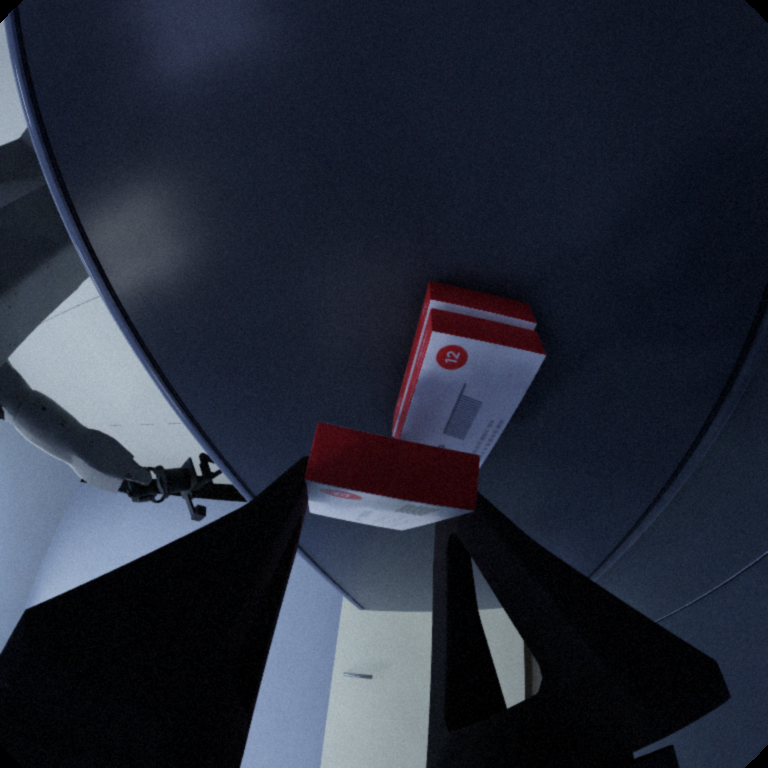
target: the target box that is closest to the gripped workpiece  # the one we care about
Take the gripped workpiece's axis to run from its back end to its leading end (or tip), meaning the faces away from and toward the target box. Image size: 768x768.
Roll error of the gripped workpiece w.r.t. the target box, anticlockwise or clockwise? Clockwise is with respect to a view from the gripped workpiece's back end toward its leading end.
Clockwise
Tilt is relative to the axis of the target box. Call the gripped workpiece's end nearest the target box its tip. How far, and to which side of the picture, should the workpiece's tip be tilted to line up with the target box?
6° to the left
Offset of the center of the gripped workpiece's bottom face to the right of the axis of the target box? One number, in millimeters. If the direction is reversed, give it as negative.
-25.9
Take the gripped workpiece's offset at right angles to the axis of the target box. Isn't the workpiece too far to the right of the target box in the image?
No
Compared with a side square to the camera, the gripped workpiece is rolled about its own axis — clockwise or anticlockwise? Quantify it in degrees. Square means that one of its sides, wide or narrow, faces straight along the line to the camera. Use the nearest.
Clockwise, 7 deg
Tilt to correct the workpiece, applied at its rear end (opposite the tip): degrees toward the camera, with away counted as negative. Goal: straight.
18°
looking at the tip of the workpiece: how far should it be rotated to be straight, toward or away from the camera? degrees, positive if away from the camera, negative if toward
+18°
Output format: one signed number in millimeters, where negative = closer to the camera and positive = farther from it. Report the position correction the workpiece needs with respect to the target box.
3.8
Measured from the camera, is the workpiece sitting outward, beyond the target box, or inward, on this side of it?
Inward
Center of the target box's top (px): [458, 420]
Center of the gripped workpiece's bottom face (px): [376, 472]
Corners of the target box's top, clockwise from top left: [431, 330], [549, 355], [474, 477], [389, 466]
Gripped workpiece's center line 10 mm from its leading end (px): [370, 504]
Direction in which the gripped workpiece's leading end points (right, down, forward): [0.16, -0.87, 0.46]
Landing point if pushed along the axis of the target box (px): [383, 412]
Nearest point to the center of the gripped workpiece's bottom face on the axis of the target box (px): [462, 480]
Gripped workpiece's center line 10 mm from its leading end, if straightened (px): [373, 501]
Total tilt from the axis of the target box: 19 deg
